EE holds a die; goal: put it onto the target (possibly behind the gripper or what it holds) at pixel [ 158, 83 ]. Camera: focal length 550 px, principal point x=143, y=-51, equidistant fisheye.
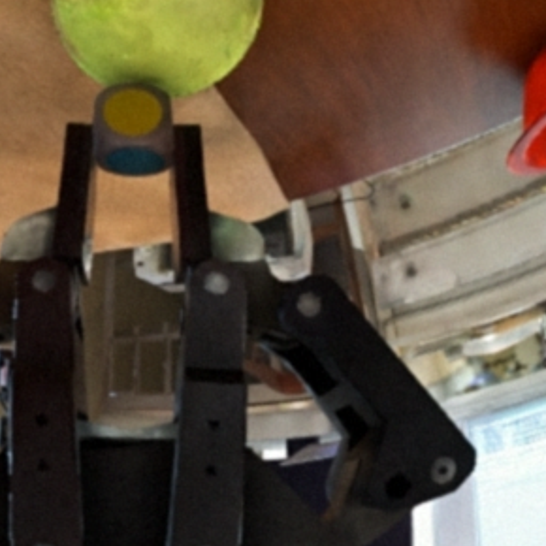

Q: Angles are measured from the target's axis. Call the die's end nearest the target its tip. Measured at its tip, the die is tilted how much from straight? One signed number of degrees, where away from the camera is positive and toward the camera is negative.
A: +3°
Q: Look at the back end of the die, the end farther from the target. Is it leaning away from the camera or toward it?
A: Toward it
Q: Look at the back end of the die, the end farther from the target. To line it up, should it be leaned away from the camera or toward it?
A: Away
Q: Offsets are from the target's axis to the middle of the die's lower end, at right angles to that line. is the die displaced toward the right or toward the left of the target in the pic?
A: toward the left
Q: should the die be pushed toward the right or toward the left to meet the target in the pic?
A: toward the right
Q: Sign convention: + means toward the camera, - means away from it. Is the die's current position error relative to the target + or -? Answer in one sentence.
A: The error is -.
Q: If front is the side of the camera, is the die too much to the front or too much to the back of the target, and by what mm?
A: Too much to the back, 4 mm.
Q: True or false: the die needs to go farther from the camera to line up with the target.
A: False
